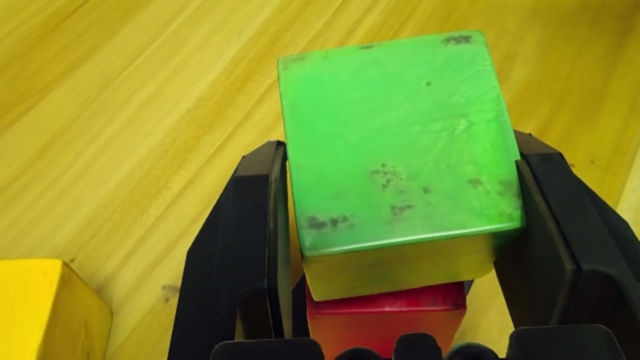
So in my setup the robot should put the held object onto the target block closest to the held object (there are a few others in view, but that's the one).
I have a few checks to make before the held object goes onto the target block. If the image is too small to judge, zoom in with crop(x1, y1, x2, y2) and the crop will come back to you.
crop(240, 0, 600, 360)
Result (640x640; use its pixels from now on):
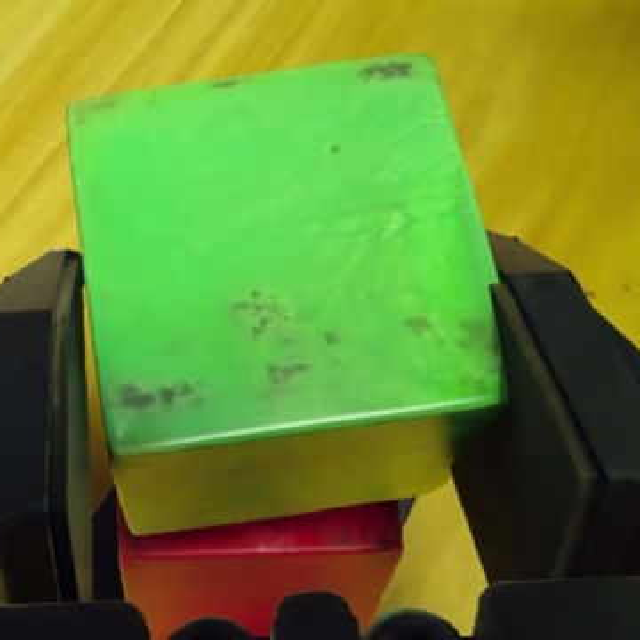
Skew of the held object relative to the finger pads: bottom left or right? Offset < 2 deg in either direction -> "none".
none
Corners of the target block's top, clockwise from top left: [114, 317], [366, 306], [408, 548], [116, 558]
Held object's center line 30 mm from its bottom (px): [275, 274]
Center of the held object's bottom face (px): [258, 369]
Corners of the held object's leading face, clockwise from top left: [95, 257], [370, 219], [439, 495], [131, 538]
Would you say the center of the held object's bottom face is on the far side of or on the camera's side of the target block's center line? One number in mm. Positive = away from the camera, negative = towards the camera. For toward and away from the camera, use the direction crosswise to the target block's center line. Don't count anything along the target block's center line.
0.4
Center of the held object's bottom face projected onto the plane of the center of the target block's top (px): [252, 421]
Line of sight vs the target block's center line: 28 deg
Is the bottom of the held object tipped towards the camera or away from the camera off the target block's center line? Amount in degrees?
Away, 11 deg
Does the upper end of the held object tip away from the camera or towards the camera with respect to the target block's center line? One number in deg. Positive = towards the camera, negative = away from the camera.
11
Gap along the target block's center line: 14.5 mm
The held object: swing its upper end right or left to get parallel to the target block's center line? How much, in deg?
Left, 2 deg
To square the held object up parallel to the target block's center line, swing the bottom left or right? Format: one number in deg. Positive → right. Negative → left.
2
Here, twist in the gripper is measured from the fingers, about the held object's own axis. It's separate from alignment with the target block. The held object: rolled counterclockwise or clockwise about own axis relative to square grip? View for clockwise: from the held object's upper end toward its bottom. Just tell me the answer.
Counterclockwise
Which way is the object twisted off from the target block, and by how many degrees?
Counterclockwise, 6°
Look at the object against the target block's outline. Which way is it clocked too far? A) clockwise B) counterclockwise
B
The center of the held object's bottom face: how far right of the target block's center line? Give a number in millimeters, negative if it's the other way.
0.3
